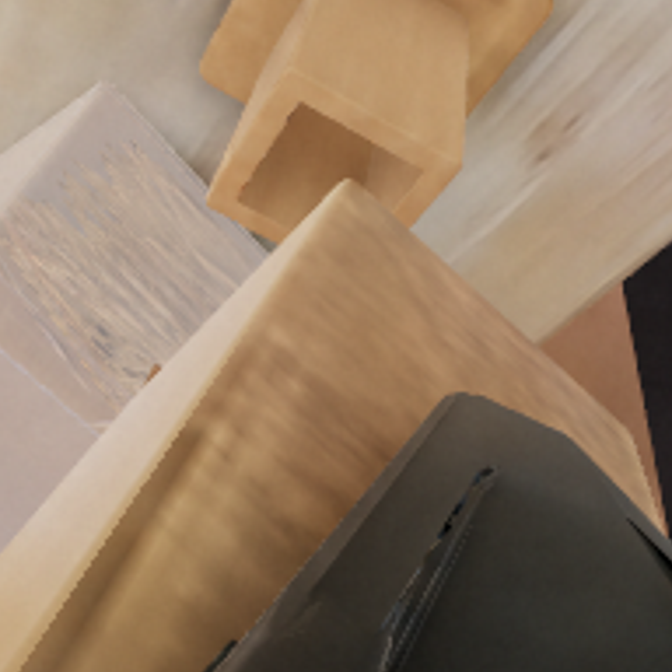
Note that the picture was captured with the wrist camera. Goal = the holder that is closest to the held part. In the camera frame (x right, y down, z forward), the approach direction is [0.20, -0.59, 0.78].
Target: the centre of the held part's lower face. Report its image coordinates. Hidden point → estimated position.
(361, 419)

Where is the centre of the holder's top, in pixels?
(326, 187)

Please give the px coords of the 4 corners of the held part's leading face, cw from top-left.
(348, 170), (635, 434), (372, 637), (124, 407)

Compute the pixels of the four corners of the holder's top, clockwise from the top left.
(287, 62), (468, 166), (358, 291), (199, 205)

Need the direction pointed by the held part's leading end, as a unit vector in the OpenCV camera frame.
[0.23, -0.24, 0.94]

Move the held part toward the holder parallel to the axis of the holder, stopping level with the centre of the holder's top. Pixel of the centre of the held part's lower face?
(393, 204)

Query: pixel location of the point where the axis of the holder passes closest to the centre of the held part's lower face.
(272, 396)

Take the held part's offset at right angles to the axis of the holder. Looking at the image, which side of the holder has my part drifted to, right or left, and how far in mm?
Right, 11 mm

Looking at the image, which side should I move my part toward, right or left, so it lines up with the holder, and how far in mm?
Left, 11 mm

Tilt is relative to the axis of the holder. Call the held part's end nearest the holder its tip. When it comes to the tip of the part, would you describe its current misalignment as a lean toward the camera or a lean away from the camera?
Away

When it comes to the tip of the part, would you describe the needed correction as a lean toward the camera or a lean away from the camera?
Toward

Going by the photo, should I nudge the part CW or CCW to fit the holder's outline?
Nudge it 8° CCW.

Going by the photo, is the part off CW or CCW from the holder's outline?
It's off 8° CW.

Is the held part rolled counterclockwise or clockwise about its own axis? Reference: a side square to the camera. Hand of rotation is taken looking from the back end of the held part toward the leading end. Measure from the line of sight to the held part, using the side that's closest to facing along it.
Clockwise
